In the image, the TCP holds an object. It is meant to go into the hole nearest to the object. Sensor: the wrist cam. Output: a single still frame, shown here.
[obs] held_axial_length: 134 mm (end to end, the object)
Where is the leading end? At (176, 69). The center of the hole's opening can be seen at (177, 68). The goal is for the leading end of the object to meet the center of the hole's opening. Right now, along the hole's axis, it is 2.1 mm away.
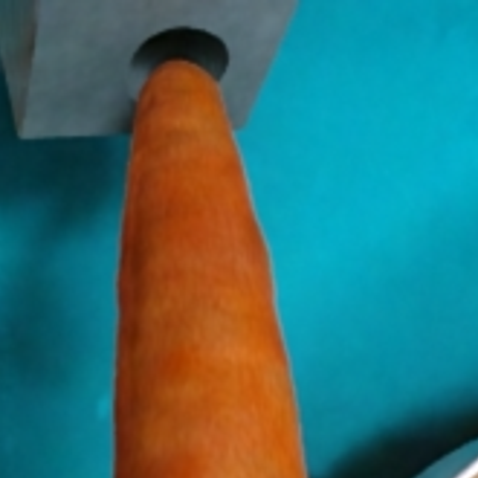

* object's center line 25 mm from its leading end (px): (187, 250)
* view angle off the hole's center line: 50°
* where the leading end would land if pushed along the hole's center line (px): (172, 54)
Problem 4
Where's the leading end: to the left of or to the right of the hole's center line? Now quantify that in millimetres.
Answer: 0.1 mm left
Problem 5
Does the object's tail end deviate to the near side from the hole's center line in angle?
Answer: yes
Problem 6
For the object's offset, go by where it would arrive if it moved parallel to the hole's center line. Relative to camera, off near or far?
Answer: Near
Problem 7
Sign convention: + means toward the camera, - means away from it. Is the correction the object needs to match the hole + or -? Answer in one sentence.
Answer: The correction is -.
